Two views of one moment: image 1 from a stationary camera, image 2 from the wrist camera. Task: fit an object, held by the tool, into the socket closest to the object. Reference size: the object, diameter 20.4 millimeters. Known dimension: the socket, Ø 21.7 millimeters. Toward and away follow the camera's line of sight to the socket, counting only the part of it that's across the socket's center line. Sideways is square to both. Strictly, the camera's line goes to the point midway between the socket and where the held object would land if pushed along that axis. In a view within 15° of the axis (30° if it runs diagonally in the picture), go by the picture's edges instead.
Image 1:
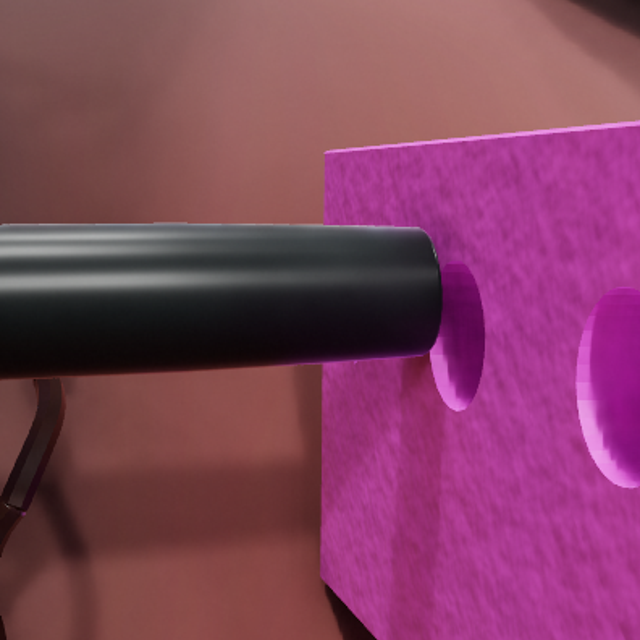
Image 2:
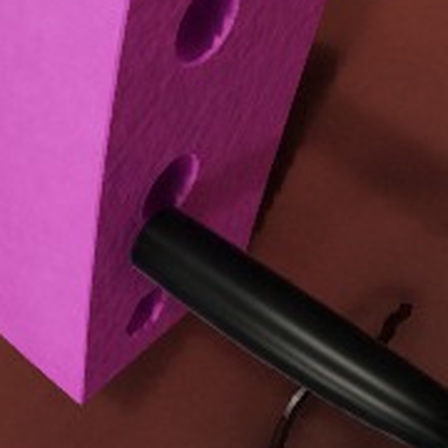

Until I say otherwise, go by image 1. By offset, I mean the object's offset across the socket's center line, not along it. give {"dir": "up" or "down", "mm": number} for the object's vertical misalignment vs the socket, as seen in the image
{"dir": "up", "mm": 6.5}
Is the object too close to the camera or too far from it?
Too far
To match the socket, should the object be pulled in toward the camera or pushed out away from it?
Pulled in
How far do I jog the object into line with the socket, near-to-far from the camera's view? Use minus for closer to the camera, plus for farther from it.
-11.2 mm
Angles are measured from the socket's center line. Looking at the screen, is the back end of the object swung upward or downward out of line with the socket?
downward
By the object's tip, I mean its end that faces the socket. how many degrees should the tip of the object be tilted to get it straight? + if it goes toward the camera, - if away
-3°
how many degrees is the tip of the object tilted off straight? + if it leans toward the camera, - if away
+3°
